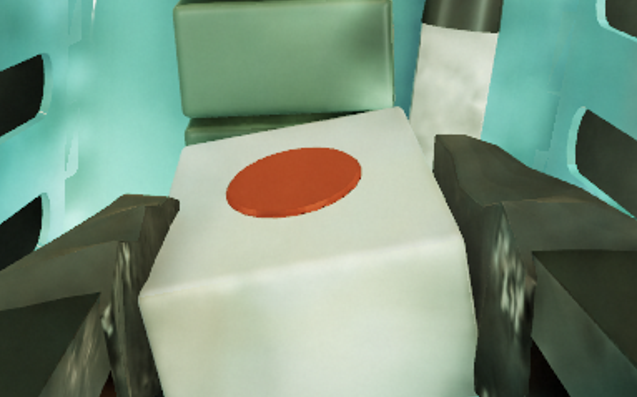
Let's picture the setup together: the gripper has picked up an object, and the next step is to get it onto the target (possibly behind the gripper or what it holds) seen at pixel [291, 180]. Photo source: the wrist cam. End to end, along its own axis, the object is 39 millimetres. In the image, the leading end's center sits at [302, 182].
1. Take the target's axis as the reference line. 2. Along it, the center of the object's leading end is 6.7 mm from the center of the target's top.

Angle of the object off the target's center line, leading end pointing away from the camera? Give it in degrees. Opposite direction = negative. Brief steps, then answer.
If it were straight, the object would be seen about 27° from end-on
It's seen about 27° from end-on
Its rear end leans 27 - 27 = 0°
Answer: 0

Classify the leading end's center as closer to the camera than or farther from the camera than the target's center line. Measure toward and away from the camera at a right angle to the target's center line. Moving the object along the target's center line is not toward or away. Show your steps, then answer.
Leading end at [302, 182], target at [291, 180]
Gap along the axis ≈ 6.7 mm
Pushed straight on, it lands at [303, 164]
Its miss has a component of 16.7 px closer to the camera
Scale that way ≈ 5.44 px/mm
Offset = 16.7 / 5.44 = 3.1 mm
Answer: Closer

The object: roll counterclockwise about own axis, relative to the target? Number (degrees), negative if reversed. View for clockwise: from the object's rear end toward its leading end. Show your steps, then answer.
Across its leading end, its midline runs from [194, 202] to [411, 162]
Matched to the target, that would run from [192, 189] to [412, 175]
So it's rolled about 8° counterclockwise
Answer: +8

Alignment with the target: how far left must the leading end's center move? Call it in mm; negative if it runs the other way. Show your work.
Leading end at [302, 182], target at [291, 180]
Gap along the axis ≈ 6.7 mm
Pushed straight on, it lands at [303, 164]
Its miss has a component of 10.9 px right
Scale that way ≈ 5.93 px/mm
Offset = 10.9 / 5.93 = 1.8 mm
Answer: +1.8

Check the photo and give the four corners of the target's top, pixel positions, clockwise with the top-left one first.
[181, 129], [396, 121], [399, 229], [192, 236]

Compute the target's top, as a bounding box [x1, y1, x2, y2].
[181, 121, 399, 236]

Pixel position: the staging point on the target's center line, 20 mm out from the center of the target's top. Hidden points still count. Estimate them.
[287, 244]

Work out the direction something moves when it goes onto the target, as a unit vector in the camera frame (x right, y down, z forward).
[0.04, -0.24, 0.97]

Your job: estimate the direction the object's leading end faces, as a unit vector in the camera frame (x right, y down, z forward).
[-0.02, -0.24, 0.97]

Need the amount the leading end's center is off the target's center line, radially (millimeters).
3.6 mm
